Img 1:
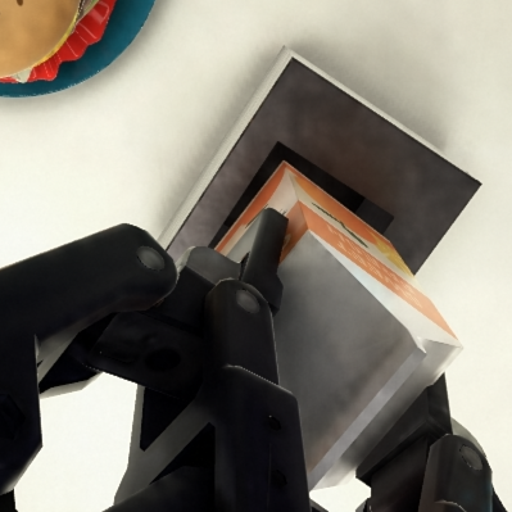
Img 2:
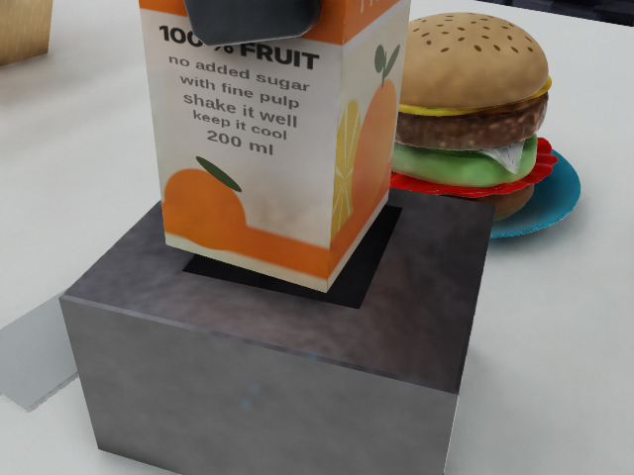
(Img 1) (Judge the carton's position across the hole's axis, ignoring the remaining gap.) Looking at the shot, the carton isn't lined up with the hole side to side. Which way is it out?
Left

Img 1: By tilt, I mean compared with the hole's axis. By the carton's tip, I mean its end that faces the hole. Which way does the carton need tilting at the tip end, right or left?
Right

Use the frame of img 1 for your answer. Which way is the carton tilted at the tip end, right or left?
Left

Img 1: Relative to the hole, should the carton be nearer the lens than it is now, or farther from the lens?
Nearer

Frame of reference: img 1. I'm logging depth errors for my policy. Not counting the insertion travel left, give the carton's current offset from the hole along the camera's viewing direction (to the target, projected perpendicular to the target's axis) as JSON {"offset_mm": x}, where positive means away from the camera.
{"offset_mm": 3.4}

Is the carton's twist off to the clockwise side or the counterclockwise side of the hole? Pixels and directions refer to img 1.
clockwise

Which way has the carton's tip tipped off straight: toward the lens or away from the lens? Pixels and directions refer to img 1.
Away from the lens, by 2°.

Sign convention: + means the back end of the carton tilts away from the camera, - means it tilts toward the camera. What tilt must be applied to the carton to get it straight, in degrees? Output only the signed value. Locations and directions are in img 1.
+2

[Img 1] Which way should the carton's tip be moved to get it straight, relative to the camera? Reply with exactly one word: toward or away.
toward
